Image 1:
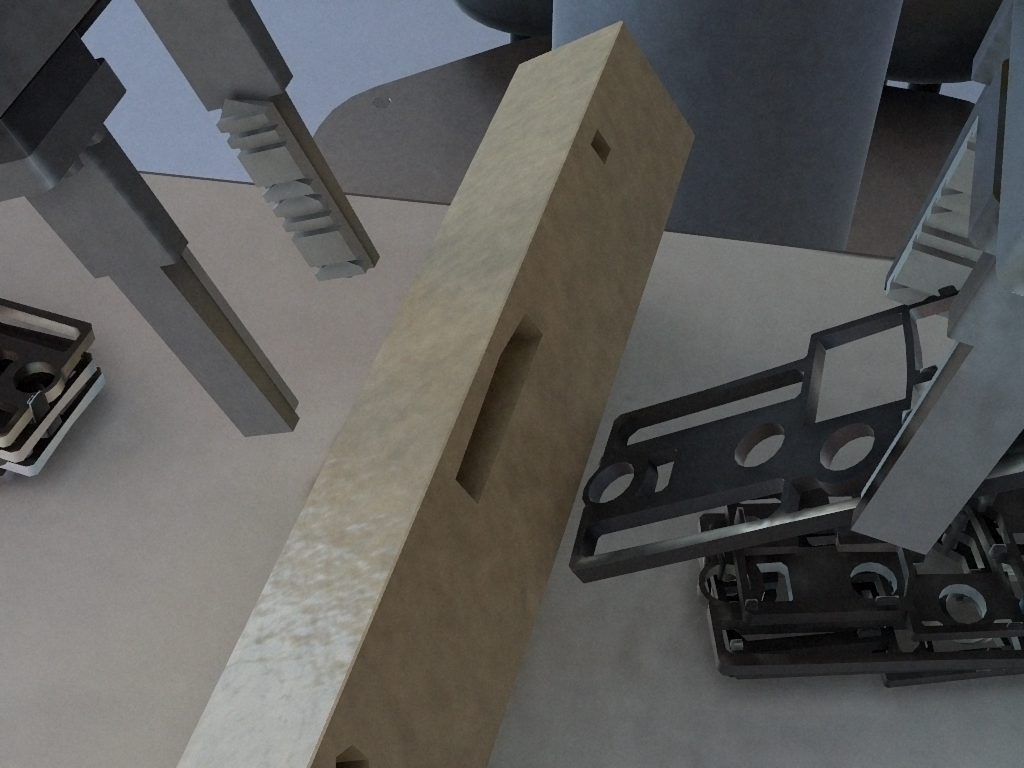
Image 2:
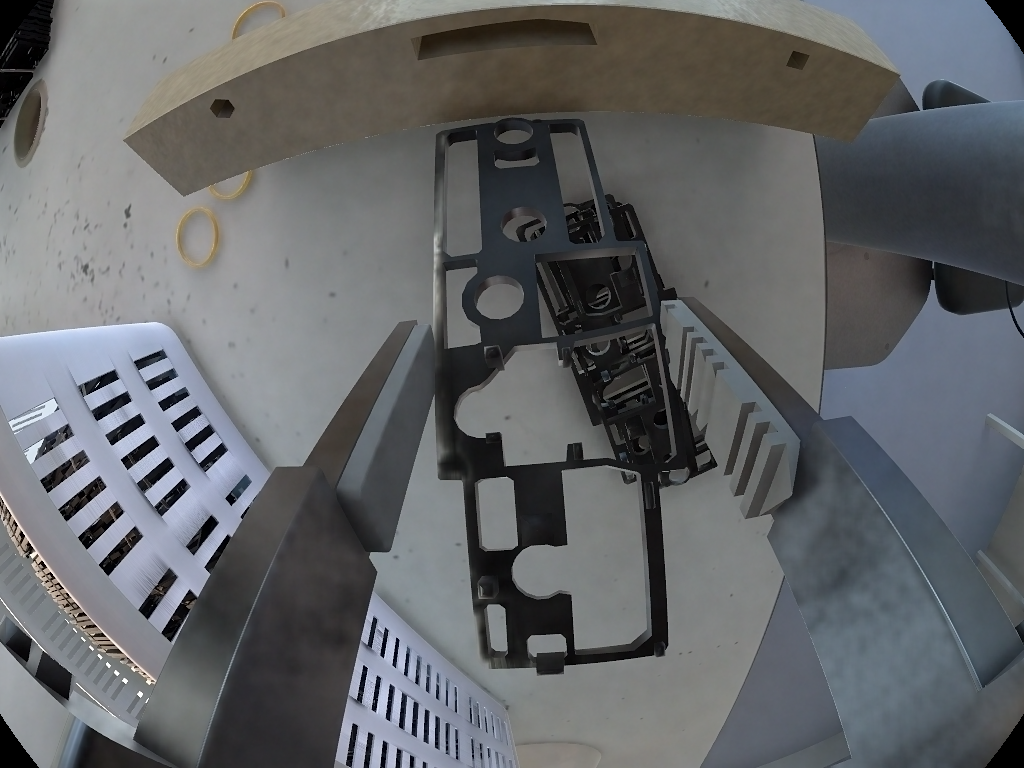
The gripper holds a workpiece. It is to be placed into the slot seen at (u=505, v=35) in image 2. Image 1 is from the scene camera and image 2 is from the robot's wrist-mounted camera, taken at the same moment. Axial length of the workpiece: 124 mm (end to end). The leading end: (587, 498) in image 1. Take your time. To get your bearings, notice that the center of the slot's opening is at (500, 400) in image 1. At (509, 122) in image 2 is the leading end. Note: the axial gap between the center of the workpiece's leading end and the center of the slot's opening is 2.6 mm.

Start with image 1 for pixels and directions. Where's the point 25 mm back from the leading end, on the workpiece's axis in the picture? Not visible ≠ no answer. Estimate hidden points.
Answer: (702, 468)

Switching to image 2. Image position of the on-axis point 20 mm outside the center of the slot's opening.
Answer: (510, 80)

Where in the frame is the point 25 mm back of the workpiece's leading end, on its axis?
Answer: (516, 187)

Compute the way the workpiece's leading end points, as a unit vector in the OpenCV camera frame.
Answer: [-0.08, -0.96, 0.27]

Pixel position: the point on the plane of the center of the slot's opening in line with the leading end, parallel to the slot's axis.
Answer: (508, 116)

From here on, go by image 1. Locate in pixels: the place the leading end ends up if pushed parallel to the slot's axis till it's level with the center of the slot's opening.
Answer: (576, 501)

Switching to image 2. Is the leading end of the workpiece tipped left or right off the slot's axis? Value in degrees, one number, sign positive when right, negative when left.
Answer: -1.3

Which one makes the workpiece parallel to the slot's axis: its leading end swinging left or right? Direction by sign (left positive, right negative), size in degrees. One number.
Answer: -1.3

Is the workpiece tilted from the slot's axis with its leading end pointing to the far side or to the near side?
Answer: Far side

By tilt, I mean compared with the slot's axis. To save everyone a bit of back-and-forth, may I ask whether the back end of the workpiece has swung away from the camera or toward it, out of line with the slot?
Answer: Toward

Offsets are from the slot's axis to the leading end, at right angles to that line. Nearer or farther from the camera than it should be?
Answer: farther

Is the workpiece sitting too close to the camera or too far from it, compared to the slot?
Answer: Too far

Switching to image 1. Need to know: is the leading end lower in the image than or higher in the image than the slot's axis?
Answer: Lower

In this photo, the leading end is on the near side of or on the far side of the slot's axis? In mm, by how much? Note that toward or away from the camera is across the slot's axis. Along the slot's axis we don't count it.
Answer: 16.4 mm to the far side
